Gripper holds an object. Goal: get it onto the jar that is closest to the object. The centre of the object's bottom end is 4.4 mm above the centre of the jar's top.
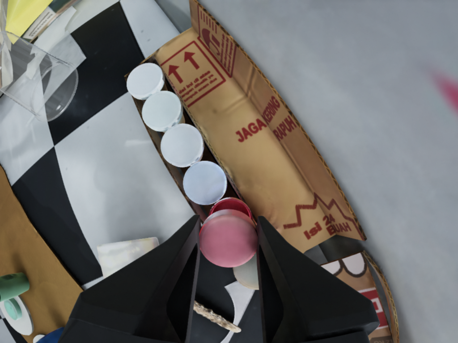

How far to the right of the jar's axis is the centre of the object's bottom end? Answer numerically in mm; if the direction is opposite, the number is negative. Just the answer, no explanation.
-1
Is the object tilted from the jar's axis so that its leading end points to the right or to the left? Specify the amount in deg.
Right, 1 degree
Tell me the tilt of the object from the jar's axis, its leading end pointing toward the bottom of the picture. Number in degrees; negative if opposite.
-14
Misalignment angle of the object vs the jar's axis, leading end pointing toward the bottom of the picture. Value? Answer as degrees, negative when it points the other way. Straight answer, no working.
-14
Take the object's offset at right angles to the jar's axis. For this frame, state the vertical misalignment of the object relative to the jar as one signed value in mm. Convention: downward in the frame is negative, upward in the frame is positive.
-7 mm
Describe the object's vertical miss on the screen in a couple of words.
Too far down
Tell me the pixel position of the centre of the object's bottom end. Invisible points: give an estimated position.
[228, 235]
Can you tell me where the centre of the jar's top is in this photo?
[230, 221]
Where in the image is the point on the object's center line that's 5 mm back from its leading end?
[228, 239]
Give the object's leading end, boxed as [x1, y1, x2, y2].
[200, 209, 257, 259]
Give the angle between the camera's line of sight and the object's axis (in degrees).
25 degrees
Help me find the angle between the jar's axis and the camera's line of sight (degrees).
7 degrees
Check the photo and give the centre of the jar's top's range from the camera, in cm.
12.7 cm
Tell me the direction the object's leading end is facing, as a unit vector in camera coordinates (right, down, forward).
[0.02, -0.15, 0.99]
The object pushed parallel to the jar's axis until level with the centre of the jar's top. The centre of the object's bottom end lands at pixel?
[228, 234]
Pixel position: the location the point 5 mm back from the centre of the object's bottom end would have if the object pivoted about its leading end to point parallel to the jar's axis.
[228, 237]
